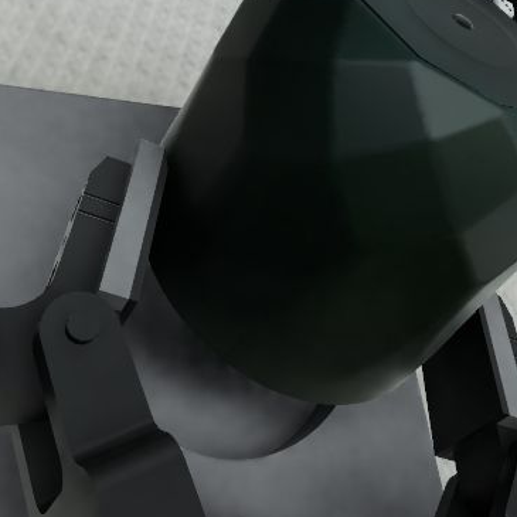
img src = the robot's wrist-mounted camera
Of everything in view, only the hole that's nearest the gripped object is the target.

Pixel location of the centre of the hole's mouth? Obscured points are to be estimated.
(234, 291)

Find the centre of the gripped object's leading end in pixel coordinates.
(294, 238)

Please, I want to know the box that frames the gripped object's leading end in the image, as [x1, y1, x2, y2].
[137, 121, 431, 404]

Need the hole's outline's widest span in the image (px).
303 px

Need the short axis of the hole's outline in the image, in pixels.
267 px

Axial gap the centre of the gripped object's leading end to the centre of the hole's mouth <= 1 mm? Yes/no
No

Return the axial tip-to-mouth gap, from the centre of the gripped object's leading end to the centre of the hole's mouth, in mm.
31.7 mm

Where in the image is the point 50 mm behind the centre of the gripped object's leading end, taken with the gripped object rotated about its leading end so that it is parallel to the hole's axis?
(414, 132)

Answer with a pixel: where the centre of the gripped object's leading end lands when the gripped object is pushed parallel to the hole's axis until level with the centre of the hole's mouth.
(243, 282)

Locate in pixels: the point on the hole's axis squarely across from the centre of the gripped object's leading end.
(284, 247)

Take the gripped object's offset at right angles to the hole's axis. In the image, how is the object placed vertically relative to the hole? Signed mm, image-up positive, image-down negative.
+2.8 mm

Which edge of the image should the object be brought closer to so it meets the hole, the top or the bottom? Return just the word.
bottom

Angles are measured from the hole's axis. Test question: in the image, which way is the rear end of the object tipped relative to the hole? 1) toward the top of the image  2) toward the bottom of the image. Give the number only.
1

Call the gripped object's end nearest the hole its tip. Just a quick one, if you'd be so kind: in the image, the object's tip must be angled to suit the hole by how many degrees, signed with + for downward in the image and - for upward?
-14°

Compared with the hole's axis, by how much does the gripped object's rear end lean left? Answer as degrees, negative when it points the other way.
-3

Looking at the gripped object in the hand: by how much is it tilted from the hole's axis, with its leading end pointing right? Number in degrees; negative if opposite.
-3

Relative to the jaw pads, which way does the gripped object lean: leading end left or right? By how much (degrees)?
Right, 1 deg
